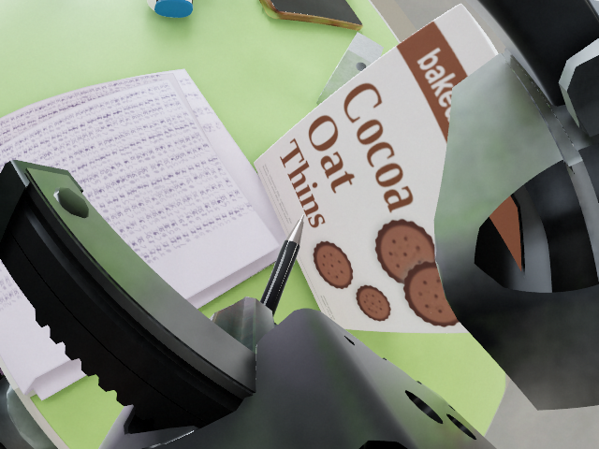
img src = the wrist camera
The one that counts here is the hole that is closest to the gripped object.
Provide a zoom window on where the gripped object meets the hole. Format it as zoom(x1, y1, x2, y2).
zoom(120, 20, 430, 330)
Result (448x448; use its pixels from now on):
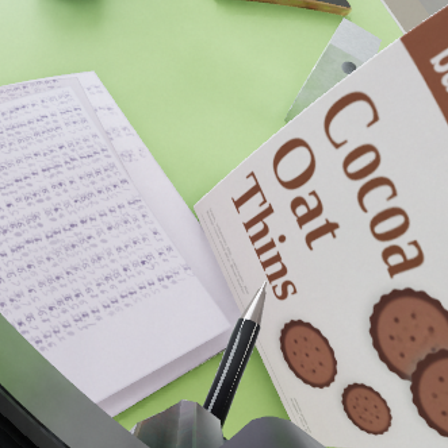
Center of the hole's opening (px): (349, 68)
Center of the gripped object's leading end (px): (265, 280)
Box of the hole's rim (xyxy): [341, 61, 356, 74]
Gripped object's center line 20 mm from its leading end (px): (244, 335)
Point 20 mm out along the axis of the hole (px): (341, 85)
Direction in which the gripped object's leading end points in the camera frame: [0.34, -0.86, 0.39]
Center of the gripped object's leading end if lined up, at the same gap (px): (255, 289)
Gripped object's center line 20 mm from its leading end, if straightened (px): (243, 334)
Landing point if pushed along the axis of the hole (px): (357, 57)
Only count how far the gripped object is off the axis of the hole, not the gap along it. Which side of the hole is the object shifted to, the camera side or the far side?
The camera side, 9 mm.
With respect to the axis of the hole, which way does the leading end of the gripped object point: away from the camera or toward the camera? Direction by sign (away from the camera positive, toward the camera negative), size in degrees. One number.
0
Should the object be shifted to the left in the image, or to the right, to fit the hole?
It should be shifted to the left.
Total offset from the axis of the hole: 10 mm
